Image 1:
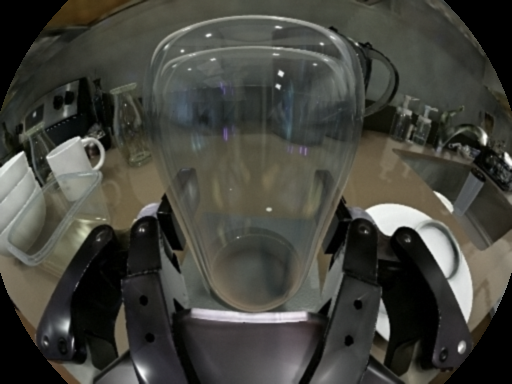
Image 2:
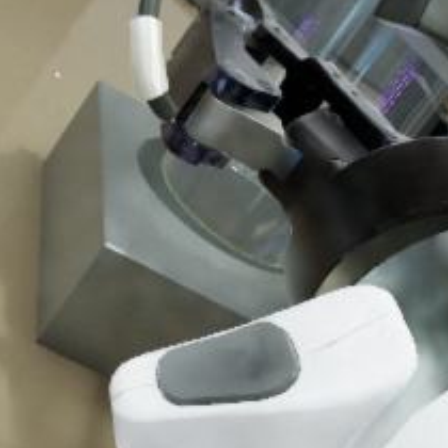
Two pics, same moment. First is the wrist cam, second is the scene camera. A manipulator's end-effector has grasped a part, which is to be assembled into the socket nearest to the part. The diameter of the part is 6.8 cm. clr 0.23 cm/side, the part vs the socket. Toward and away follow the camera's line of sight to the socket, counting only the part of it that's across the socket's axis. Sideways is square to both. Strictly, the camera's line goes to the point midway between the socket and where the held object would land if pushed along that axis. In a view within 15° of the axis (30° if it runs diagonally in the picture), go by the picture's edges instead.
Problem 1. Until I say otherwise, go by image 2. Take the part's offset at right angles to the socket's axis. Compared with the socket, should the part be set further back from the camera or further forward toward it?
Further back
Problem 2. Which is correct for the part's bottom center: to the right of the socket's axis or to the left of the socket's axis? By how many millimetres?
5 mm right
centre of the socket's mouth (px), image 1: (250, 264)
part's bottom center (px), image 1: (255, 268)
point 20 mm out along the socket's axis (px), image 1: (250, 249)
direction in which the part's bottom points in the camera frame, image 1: [0.00, 0.78, 0.63]
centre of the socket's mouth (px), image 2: (223, 203)
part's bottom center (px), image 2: (236, 209)
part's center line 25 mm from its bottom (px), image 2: (276, 154)
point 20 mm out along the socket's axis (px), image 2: (255, 160)
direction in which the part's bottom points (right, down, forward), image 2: [-0.50, 0.76, 0.41]
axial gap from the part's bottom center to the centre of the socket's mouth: 2 mm
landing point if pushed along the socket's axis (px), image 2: (233, 213)
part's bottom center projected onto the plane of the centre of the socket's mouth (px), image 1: (255, 270)
